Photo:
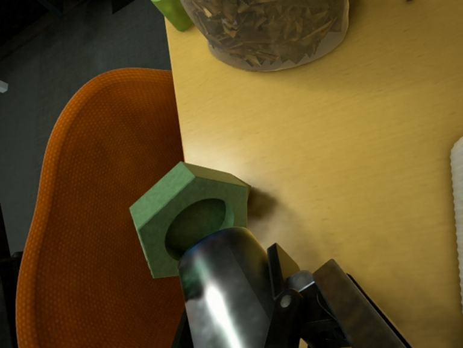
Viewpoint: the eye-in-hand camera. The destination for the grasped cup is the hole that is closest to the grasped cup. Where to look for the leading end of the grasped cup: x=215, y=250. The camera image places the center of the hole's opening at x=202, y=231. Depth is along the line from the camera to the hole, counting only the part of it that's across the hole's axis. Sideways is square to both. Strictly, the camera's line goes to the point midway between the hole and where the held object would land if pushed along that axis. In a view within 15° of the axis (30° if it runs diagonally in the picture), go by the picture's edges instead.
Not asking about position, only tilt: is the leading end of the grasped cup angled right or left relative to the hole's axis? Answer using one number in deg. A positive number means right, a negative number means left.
10
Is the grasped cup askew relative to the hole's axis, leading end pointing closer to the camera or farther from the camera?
Closer
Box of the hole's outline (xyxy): [165, 198, 234, 261]
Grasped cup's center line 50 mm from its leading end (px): x=252, y=330
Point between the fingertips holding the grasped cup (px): x=239, y=280
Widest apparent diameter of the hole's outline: 78 px
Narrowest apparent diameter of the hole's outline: 52 px
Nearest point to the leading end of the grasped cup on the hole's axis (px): x=215, y=250
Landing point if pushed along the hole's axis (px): x=201, y=231
